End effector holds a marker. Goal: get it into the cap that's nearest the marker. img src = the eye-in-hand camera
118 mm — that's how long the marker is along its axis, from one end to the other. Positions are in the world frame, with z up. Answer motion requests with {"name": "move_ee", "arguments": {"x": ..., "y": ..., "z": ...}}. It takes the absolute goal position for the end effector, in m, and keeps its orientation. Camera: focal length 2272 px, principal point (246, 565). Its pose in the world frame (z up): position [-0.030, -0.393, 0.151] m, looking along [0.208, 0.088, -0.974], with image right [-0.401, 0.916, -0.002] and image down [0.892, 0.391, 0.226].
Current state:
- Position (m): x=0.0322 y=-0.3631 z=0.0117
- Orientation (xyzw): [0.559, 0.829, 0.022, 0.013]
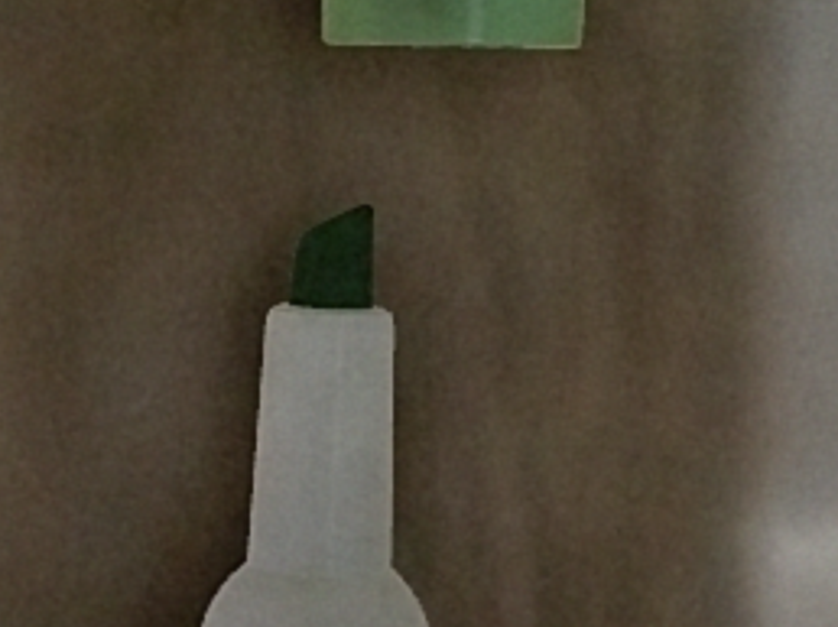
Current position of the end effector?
x=0.0322 y=-0.3631 z=0.0117

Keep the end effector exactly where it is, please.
{"name": "move_ee", "arguments": {"x": 0.0322, "y": -0.3631, "z": 0.0117}}
